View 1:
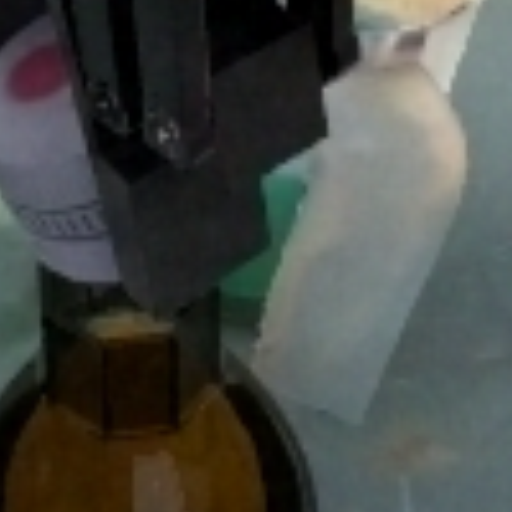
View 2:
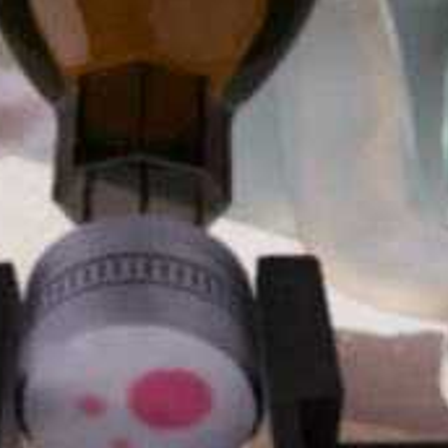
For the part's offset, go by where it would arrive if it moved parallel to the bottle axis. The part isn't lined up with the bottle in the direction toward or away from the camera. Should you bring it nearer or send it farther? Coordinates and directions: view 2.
Nearer

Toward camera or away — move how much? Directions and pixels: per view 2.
2 mm toward the camera.

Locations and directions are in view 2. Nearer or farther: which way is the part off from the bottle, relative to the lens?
Farther

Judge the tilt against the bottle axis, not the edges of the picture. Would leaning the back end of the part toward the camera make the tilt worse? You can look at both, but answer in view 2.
Yes
